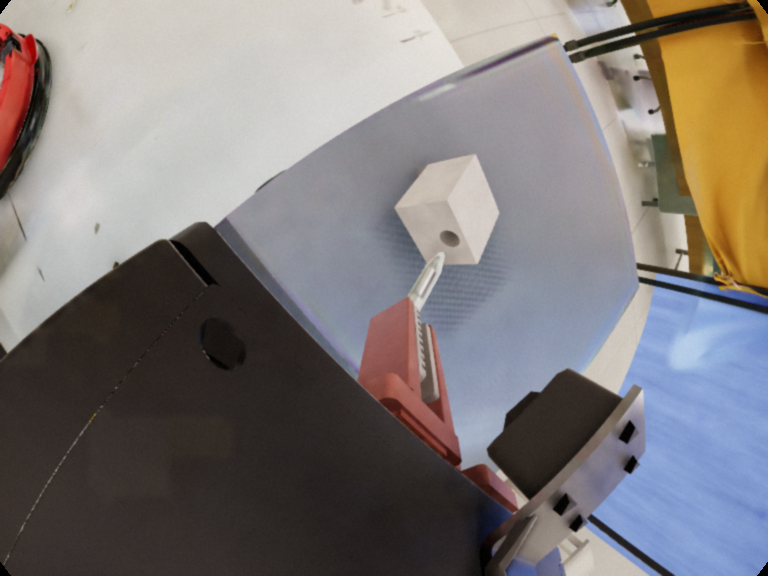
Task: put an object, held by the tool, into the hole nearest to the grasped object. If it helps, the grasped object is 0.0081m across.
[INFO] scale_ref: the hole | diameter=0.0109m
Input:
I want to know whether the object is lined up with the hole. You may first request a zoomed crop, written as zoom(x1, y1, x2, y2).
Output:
zoom(400, 210, 500, 310)
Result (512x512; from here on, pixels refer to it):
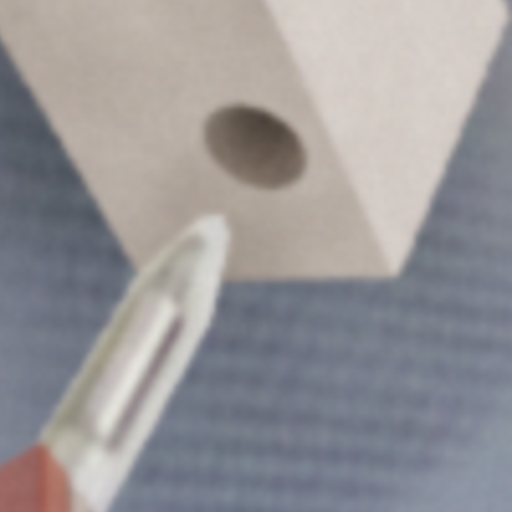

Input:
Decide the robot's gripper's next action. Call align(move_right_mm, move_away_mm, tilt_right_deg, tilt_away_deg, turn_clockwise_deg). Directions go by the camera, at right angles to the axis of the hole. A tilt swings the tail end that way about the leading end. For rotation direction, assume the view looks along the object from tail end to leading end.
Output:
align(-0.3, -5.6, 0, 6, 0)

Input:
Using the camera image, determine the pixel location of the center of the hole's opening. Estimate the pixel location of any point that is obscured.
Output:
(254, 147)

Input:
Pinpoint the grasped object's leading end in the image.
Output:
(219, 218)

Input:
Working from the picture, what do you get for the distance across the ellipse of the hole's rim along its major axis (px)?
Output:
111 px

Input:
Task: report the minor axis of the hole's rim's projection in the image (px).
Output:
73 px

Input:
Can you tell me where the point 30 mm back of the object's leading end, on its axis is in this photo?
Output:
(101, 423)

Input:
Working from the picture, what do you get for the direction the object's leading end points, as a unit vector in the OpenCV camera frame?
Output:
[0.46, -0.67, 0.58]

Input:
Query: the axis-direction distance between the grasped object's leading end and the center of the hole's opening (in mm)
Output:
5.6 mm

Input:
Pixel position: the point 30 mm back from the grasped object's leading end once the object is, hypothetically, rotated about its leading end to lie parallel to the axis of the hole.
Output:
(93, 442)

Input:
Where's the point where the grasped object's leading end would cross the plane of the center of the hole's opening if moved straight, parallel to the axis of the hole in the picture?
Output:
(239, 181)
